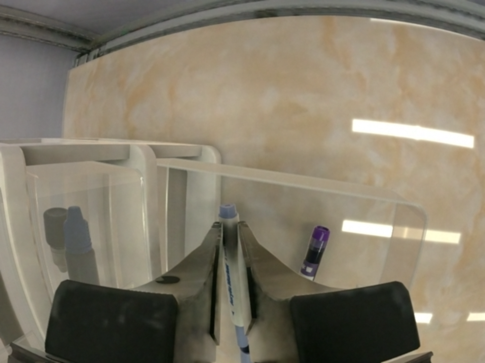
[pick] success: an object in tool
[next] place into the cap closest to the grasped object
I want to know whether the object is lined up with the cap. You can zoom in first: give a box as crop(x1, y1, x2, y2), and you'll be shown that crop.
crop(190, 263, 290, 363)
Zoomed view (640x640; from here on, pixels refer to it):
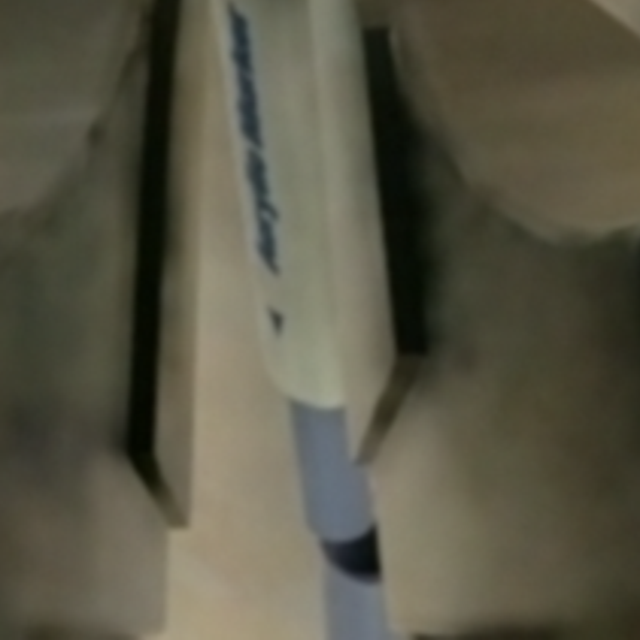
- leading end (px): [339, 515]
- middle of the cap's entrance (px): [369, 549]
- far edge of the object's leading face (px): [339, 490]
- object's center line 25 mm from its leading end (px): [323, 387]
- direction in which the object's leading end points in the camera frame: [0.08, 0.98, 0.20]
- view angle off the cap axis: 44°
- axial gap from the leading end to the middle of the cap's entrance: 4.4 mm
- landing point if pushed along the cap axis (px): [340, 537]
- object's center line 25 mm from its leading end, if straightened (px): [334, 374]
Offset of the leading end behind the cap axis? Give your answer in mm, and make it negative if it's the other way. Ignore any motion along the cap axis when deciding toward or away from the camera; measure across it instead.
2.4
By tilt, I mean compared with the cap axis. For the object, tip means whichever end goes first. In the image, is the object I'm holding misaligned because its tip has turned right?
Yes
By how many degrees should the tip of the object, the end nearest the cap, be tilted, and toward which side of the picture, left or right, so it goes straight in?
3° to the left
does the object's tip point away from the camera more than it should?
yes
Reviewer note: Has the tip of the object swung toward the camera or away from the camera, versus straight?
The tip has swung 5° away from the camera.
